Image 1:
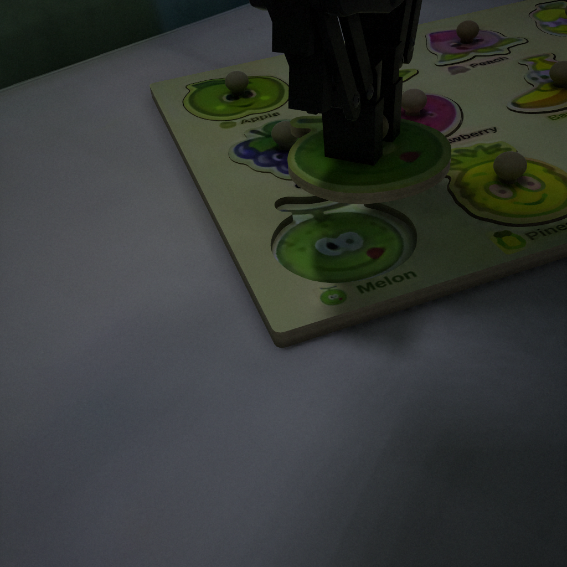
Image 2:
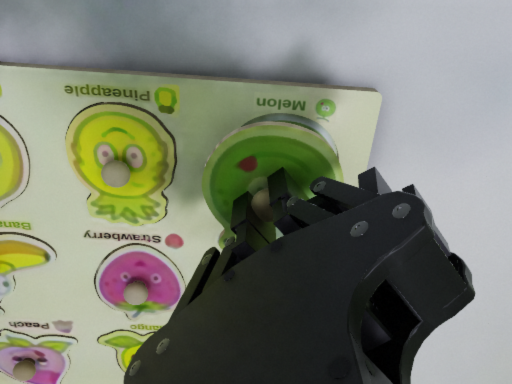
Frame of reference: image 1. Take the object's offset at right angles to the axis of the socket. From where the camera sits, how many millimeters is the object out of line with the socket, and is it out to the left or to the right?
8.9 mm, to the right
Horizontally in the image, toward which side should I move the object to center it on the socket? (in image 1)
The left.
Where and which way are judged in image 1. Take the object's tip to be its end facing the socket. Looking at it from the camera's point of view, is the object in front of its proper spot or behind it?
front
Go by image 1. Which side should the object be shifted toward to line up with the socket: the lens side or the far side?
the far side
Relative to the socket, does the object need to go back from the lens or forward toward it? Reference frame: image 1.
Back from the lens, 5.2 mm.
